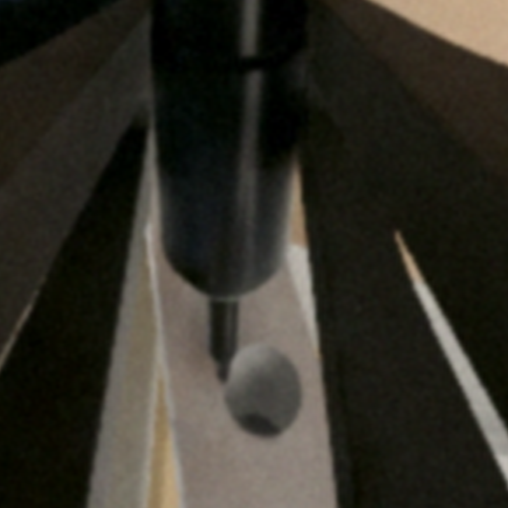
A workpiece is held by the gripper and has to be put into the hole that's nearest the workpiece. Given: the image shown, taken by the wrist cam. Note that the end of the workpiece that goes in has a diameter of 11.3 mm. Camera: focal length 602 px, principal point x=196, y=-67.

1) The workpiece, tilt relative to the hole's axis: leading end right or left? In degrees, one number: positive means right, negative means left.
1
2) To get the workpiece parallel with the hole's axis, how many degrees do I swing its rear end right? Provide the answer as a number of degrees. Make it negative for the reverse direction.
1
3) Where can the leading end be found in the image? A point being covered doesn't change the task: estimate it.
x=222, y=381
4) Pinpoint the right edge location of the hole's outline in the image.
x=302, y=395
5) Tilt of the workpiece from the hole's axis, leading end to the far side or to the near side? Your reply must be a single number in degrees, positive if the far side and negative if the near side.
-7
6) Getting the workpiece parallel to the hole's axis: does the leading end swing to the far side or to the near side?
far side
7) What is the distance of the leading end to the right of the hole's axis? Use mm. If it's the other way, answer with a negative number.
-6.8
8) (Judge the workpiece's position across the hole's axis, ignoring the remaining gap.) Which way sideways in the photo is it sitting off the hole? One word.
left
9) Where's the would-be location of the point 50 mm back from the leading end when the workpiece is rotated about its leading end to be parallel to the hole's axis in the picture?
x=228, y=209
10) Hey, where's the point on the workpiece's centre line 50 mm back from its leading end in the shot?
x=225, y=170
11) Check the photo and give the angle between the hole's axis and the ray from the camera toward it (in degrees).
21 deg
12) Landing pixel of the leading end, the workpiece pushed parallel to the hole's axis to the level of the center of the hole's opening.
x=222, y=386
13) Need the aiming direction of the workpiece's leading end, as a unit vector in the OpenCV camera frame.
[0.01, 0.90, 0.44]
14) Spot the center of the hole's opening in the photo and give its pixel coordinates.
x=262, y=388
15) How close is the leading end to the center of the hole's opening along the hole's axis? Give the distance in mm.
2.0 mm
